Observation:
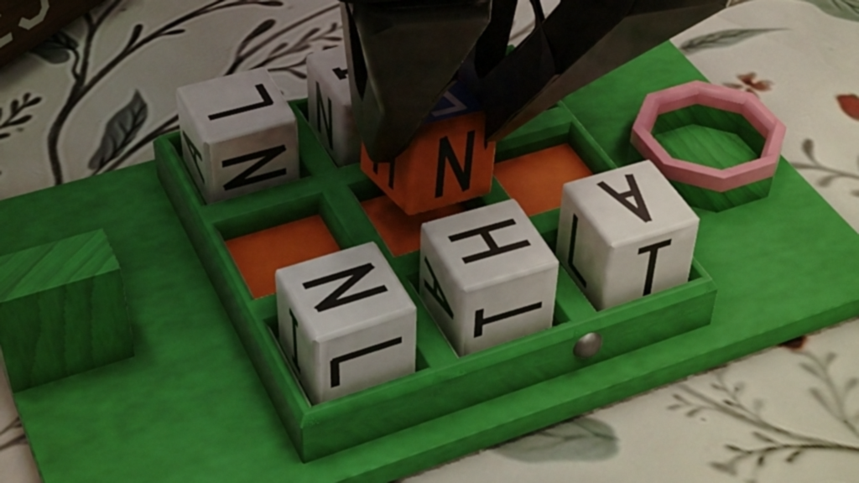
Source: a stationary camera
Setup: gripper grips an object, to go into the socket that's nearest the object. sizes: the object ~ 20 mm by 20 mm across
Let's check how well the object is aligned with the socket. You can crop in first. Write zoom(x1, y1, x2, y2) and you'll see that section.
zoom(300, 60, 550, 310)
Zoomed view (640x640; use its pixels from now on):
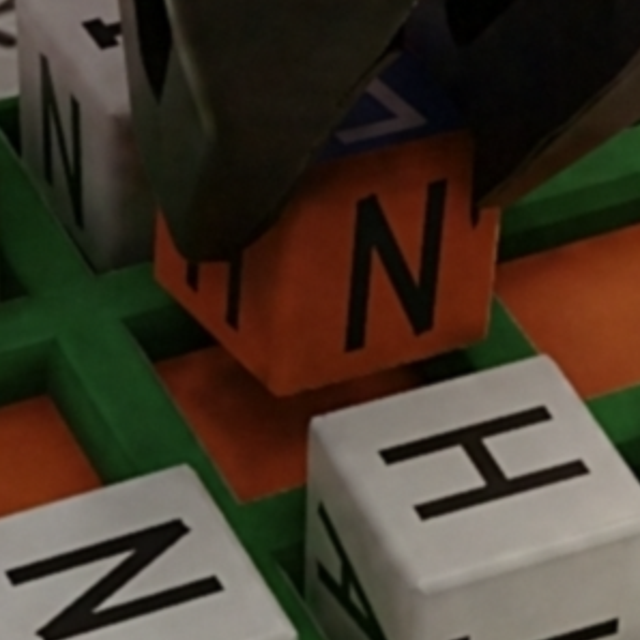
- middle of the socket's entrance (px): [312, 368]
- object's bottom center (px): [318, 314]
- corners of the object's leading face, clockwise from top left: [147, 282], [360, 229], [493, 347], [274, 406]
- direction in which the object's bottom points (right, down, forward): [-0.07, 0.83, 0.56]
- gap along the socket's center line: 0.0059 m
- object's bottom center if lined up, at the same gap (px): [314, 312]

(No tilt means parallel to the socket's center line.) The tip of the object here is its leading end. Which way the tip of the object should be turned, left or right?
It should be turned to the right.

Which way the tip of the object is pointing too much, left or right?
It points too much to the left.

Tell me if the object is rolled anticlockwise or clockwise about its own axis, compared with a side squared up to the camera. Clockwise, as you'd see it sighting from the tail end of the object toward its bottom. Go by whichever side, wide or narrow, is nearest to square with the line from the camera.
anticlockwise

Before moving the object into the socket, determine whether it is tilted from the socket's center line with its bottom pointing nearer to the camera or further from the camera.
nearer

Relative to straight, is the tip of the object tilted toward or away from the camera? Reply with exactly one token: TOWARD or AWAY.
TOWARD

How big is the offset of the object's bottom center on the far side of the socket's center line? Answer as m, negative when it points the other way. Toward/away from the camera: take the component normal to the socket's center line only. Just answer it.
-0.0002

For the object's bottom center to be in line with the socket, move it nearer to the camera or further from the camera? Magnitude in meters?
further, 0.0002 m

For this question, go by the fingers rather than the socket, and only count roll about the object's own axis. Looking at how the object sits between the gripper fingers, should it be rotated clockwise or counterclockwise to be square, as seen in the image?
Clockwise

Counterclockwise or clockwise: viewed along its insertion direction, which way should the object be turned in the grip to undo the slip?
It should be turned clockwise in the grip.

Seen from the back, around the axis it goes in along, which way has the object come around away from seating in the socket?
Counterclockwise

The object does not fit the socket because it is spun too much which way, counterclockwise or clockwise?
counterclockwise
